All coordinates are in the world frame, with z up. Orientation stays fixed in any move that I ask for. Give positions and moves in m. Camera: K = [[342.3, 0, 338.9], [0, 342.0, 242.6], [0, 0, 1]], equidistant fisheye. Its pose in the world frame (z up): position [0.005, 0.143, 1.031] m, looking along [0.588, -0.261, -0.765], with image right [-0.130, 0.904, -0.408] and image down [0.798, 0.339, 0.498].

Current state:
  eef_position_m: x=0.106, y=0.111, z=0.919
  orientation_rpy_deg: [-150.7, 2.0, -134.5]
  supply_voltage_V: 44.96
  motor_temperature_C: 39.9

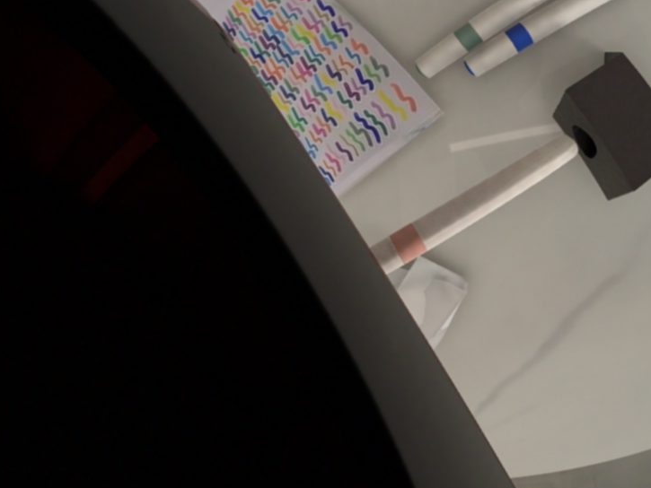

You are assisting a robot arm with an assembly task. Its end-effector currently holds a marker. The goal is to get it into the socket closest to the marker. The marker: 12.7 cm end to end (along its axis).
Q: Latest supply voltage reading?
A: 44.96 V
